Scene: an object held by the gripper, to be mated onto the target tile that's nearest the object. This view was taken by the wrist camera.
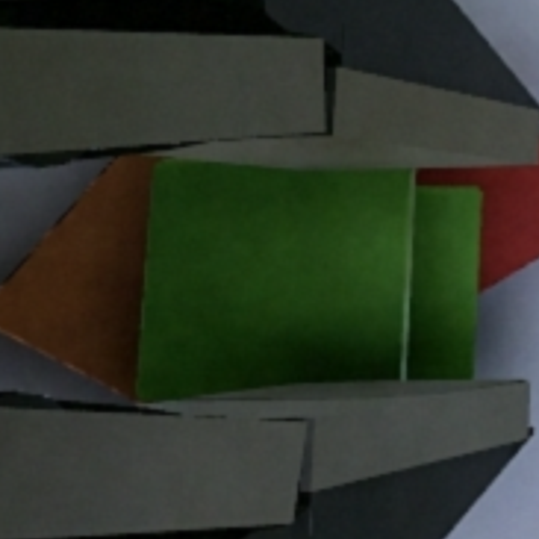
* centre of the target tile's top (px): [362, 291]
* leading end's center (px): [285, 276]
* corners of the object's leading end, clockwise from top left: [163, 162], [416, 161], [405, 389], [145, 399]
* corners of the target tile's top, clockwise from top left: [244, 183], [483, 185], [474, 394], [228, 407]
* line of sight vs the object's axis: 15°
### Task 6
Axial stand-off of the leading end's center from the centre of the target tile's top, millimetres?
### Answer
Hard to tell when looking along the axis: probably 0 to 19 mm. A side view would settle it.
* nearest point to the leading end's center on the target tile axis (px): [363, 290]
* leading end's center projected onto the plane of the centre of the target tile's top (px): [288, 278]
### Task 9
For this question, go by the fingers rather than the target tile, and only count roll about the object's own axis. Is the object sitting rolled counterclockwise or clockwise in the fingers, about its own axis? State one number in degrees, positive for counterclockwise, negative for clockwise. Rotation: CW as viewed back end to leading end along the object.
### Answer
0
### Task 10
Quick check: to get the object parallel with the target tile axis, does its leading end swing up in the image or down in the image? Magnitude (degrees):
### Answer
Can't tell exactly from this view: somewhere between 20° up and 8° down. A closer look or another angle would help.
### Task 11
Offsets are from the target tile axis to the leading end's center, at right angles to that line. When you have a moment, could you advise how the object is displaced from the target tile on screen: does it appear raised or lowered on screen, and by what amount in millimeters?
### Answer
Raised, 1 mm
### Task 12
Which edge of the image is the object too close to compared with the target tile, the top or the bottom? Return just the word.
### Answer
top
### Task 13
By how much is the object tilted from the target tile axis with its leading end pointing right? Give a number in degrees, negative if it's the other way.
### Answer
14
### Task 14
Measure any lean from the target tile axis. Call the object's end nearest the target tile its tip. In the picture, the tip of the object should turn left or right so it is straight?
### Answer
left
